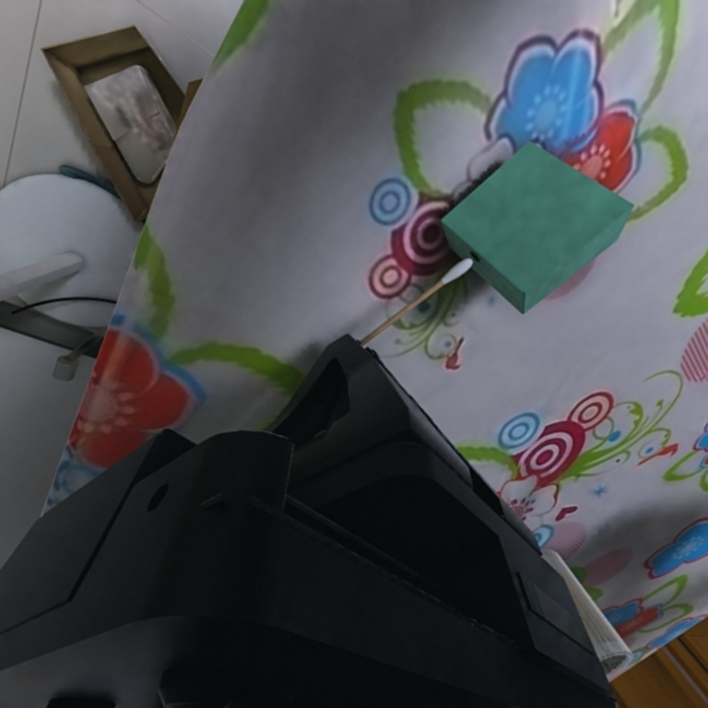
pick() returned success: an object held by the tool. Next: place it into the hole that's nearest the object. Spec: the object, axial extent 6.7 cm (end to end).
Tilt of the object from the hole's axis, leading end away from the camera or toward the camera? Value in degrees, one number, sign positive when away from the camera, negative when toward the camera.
-4

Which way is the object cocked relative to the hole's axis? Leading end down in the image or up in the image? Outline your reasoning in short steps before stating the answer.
Leading end at [471, 259]
30 mm back along its center line: [401, 313]
If it were straight, that would be at [404, 317]
The difference has a component of 5.0 px up in the image
At about 2.76 px/mm, that's 5.0 / 2.76 = 1.8 mm
Its tail end leans asin(1.8 / 30) = 3° that way, so its leading end points down in the image
=> Down

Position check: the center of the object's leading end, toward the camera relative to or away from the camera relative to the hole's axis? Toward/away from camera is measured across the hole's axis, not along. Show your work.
Leading end at [471, 259], hole at [474, 256]
Gap along the axis ≈ 2.8 mm
Pushed straight in, it lands at [478, 254]
Its miss has a component of 4.4 px toward the camera
Scale that way ≈ 0.79 px/mm
Offset = 4.4 / 0.79 = 5.6 mm
=> Toward
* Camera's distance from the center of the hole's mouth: 13.6 cm
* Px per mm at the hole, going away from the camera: 0.8
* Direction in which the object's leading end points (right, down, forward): [0.78, -0.58, -0.24]
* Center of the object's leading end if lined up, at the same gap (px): [468, 262]
